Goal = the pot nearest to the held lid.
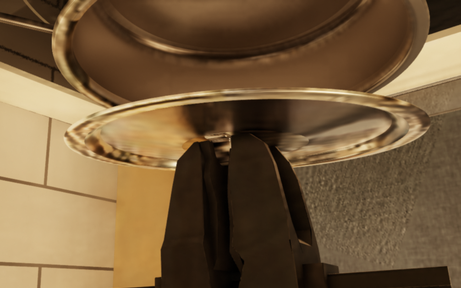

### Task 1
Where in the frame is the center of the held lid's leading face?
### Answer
[244, 134]

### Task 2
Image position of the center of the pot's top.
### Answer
[240, 68]

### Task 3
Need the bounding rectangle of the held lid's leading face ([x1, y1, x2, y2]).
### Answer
[92, 86, 399, 160]

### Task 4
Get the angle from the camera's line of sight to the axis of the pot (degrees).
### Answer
63°

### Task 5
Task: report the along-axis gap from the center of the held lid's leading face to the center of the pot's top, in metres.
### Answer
0.0153 m

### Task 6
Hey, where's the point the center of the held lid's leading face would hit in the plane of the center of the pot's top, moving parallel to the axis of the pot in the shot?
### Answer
[241, 87]

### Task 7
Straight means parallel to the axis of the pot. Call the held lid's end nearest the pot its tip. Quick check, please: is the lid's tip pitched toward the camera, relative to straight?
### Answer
Yes

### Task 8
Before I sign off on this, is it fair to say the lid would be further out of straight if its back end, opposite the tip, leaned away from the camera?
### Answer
Yes

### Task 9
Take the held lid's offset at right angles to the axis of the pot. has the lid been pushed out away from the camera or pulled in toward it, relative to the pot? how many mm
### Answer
pushed out away from the camera, 12.4 mm

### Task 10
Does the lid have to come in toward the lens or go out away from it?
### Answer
in

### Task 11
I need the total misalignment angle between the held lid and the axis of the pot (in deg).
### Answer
6°
